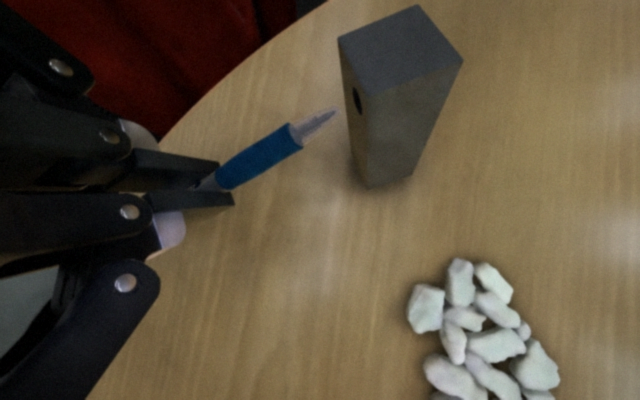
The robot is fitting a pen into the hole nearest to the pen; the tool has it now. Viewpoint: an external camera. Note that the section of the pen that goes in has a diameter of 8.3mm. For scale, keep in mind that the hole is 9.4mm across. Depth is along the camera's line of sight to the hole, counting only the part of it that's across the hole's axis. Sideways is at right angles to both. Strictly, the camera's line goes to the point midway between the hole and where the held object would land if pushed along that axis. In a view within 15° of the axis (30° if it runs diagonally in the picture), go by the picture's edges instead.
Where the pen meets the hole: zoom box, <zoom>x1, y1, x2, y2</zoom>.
<zoom>240, 40, 380, 180</zoom>
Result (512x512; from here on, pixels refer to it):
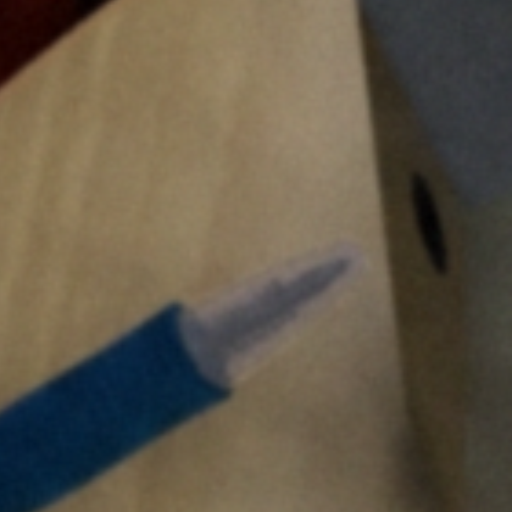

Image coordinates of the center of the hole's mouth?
(428, 224)

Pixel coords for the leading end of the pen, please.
(361, 252)

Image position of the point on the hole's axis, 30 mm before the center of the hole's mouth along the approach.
(127, 341)

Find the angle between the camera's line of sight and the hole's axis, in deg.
78

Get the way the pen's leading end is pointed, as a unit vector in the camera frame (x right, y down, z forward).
[0.84, -0.38, -0.39]

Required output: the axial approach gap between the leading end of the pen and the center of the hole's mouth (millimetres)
6.5

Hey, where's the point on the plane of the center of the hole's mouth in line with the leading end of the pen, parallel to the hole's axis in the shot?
(428, 226)

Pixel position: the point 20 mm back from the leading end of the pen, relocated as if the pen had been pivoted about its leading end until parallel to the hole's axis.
(162, 330)

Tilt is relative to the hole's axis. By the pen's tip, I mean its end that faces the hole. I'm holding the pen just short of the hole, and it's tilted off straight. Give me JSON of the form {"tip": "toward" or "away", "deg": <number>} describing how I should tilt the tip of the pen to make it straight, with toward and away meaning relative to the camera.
{"tip": "away", "deg": 16}

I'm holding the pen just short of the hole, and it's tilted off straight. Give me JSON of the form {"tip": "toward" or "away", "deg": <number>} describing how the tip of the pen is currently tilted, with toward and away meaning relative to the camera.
{"tip": "toward", "deg": 16}

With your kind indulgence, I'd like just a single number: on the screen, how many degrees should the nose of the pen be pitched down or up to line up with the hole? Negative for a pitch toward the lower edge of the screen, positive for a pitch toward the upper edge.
-11°

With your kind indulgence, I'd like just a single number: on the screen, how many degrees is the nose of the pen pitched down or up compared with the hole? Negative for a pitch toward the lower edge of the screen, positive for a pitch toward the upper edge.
+11°
